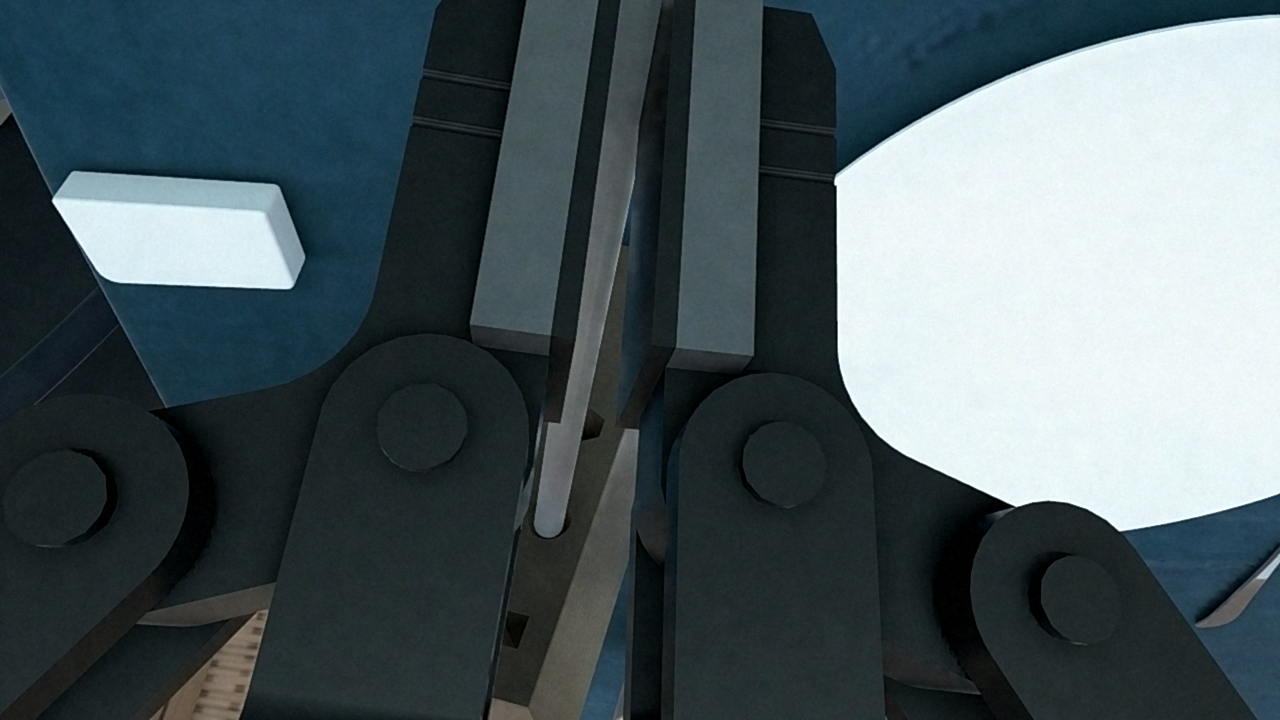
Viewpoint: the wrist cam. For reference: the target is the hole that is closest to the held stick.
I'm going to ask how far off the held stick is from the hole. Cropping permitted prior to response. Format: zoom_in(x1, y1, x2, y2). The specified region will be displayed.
zoom_in(450, 400, 690, 640)
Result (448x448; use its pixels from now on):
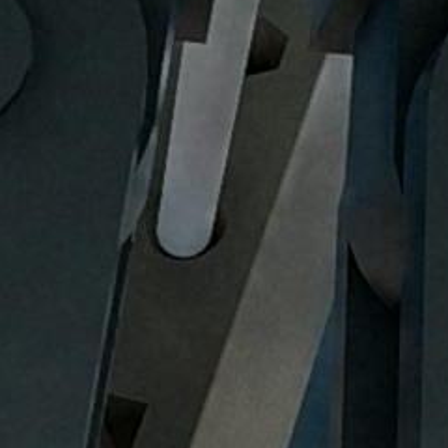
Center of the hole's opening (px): [185, 221]
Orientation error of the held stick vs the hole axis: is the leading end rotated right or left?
Left
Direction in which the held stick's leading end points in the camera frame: [-0.15, 0.53, 0.83]
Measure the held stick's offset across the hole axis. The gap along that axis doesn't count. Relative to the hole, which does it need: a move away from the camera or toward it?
away
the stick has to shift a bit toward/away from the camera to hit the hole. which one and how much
away, 6.0 mm
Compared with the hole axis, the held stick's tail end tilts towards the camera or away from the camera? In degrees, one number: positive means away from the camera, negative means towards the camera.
-9.4
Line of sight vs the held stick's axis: 21.6 degrees
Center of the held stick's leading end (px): [183, 234]
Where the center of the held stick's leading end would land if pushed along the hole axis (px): [192, 267]
